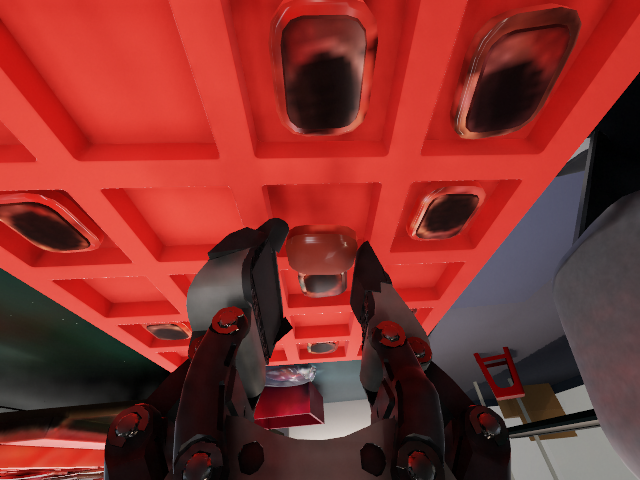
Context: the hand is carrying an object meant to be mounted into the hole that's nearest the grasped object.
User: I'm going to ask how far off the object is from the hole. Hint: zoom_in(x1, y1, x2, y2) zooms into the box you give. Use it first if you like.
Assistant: zoom_in(220, 110, 450, 340)
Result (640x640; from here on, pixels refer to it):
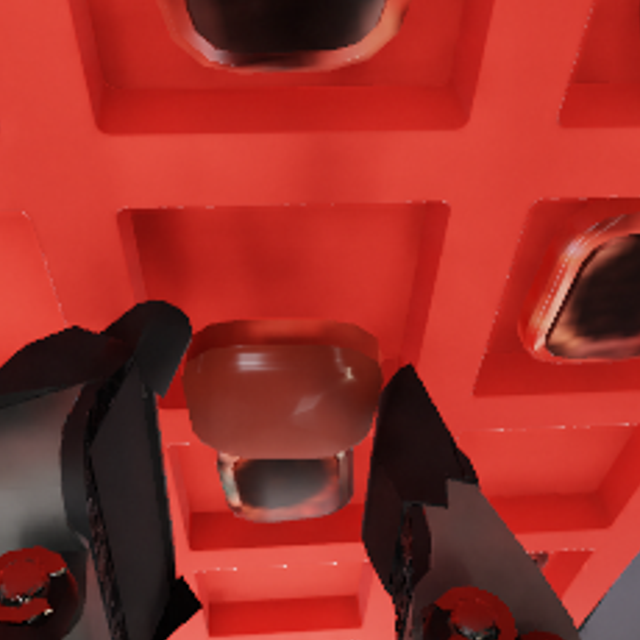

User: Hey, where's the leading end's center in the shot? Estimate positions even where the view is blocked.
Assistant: (281, 371)

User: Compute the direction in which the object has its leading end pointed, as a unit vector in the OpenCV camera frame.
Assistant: [0.00, -0.86, 0.51]

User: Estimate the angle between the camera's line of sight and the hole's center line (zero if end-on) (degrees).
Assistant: 48

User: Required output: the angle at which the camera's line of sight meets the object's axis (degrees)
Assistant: 60

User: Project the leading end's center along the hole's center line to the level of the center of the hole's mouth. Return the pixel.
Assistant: (278, 339)

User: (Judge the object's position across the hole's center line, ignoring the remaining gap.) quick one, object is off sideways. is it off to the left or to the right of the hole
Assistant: to the left

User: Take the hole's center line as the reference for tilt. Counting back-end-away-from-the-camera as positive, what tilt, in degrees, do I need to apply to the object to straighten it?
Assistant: -8 degrees

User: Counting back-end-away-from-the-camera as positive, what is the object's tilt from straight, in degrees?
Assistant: 8 degrees

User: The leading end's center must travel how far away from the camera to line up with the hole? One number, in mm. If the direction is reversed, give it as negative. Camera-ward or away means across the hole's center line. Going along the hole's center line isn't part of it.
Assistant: -4.8

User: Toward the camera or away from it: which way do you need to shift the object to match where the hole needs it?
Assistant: Toward

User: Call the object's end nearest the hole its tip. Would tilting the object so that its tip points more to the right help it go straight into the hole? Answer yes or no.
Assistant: no

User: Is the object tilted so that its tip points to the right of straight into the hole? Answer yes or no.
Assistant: yes

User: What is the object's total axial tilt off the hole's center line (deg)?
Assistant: 10
